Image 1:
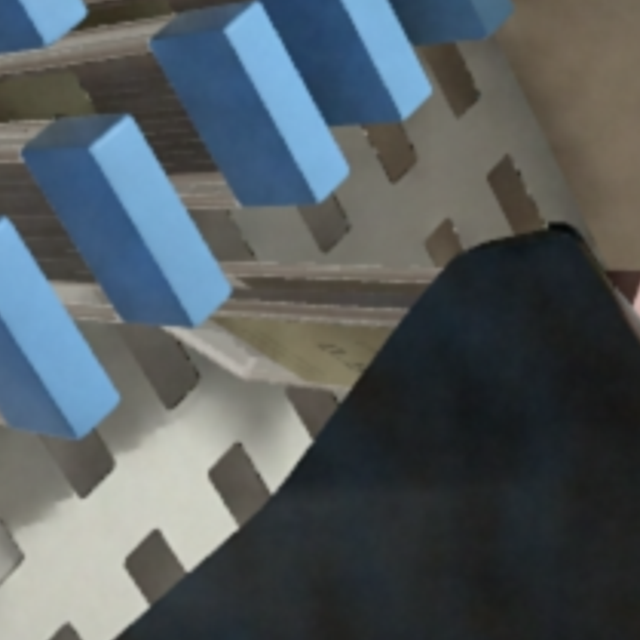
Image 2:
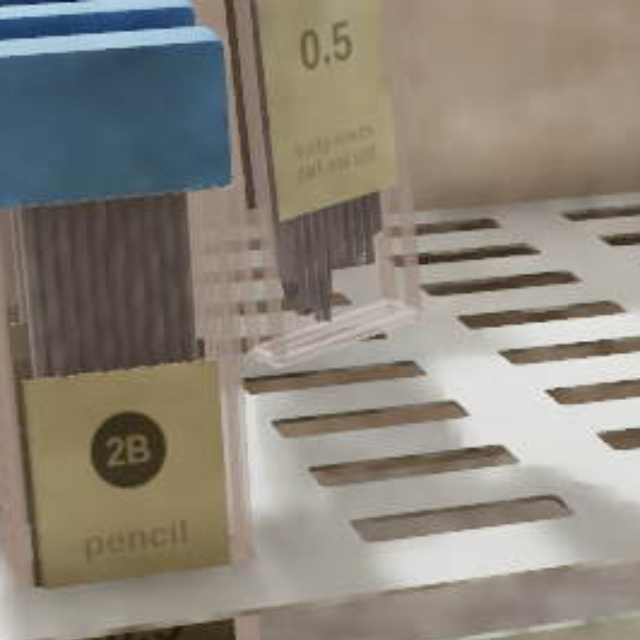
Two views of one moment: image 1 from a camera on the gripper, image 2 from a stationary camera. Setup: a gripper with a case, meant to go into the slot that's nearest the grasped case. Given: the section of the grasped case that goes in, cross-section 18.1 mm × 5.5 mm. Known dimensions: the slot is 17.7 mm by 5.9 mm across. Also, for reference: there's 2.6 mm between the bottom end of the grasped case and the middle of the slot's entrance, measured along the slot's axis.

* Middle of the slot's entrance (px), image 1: (147, 333)
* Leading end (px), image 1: (193, 321)
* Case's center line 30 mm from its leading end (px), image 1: (359, 333)
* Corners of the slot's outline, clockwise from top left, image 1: (88, 284), (125, 250), (203, 379), (168, 414)
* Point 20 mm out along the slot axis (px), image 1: (266, 342)
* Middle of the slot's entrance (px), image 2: (332, 377)
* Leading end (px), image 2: (336, 338)
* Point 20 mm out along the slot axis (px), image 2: (323, 171)
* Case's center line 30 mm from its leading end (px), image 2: (307, 34)
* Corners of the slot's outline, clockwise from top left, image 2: (235, 378), (413, 359), (430, 375), (248, 395)
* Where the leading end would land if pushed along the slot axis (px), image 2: (337, 364)
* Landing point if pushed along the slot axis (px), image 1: (179, 320)
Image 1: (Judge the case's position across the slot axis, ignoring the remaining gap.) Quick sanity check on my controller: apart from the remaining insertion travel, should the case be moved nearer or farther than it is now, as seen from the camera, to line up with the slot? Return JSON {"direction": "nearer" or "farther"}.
{"direction": "nearer"}
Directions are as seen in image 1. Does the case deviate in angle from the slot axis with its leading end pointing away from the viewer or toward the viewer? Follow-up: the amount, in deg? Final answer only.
Away, 6 degrees
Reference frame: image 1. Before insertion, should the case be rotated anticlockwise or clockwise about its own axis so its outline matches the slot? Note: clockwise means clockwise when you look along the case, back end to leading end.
Clockwise
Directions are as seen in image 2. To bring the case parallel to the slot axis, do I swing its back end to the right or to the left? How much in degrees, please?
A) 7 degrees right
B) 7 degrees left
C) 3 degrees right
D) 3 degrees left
C
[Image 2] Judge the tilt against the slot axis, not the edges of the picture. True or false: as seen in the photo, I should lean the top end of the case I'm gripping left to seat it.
False
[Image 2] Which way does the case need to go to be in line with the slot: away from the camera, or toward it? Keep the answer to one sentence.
It needs to go toward the camera.
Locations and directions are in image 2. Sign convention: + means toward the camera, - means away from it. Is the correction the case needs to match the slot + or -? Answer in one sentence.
The correction is +.
